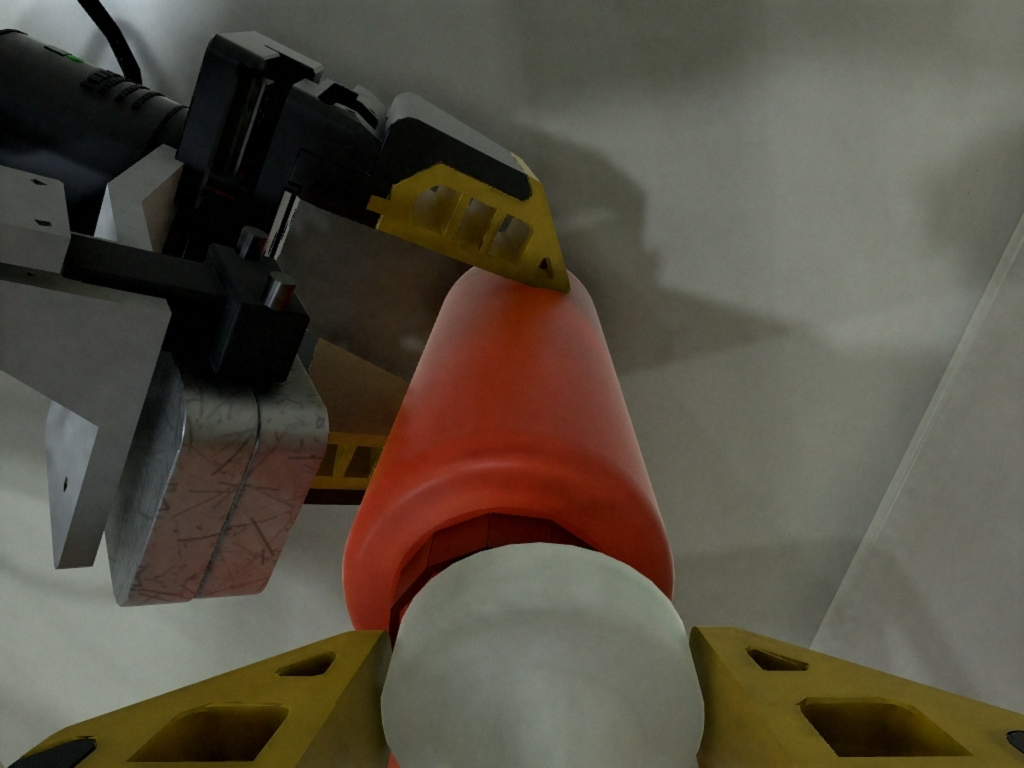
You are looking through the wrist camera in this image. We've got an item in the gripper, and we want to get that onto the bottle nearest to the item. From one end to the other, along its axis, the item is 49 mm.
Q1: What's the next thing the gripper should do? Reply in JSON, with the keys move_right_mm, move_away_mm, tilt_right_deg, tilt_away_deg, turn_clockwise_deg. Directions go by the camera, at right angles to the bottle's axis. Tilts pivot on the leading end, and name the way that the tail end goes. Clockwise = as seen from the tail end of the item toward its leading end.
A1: {"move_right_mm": -5.2, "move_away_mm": 1.5, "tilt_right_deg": 2, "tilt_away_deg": -1, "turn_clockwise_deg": 0}
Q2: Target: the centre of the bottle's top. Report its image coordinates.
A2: (504, 648)
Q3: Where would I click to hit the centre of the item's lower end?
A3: (541, 657)
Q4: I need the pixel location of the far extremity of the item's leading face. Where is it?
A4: (539, 760)
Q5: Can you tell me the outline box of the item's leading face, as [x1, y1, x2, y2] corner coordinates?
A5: [397, 536, 688, 760]
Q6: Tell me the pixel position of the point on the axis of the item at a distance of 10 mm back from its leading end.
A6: (540, 717)
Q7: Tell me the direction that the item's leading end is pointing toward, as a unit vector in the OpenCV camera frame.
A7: [0.05, -0.39, 0.92]
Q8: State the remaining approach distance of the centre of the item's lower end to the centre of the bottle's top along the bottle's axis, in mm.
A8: 3 mm
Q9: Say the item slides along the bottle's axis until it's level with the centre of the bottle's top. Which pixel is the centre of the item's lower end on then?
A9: (540, 640)
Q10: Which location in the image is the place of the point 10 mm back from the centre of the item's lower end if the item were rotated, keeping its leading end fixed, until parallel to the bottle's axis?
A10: (543, 716)
